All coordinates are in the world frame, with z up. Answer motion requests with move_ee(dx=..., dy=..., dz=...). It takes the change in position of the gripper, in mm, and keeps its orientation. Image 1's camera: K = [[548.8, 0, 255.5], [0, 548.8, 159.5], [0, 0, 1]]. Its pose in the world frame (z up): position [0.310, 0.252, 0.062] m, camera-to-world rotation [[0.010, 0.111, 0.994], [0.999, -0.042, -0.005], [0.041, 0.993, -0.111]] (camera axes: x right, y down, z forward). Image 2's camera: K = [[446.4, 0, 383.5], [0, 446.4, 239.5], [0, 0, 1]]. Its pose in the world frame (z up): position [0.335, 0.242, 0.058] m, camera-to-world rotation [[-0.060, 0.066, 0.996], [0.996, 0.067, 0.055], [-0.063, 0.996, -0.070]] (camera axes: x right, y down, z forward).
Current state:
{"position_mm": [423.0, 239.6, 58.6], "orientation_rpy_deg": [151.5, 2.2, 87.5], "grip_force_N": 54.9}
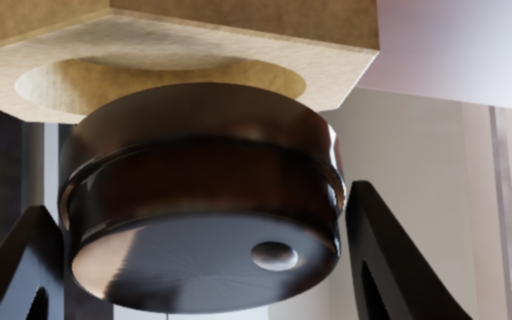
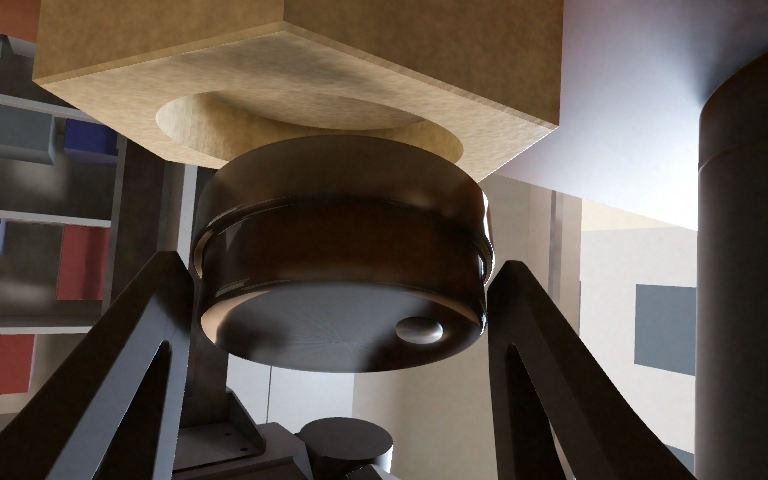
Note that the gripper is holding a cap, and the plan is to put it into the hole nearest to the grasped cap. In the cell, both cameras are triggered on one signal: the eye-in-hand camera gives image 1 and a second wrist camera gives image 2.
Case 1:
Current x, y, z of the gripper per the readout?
[423.0, 239.6, 58.6]

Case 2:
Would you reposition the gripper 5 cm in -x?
move_ee(dx=-50.0, dy=0.0, dz=0.0)

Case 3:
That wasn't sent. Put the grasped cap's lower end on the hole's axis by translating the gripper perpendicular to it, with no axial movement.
move_ee(dx=-0.7, dy=-8.0, dz=0.0)

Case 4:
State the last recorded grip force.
54.9 N
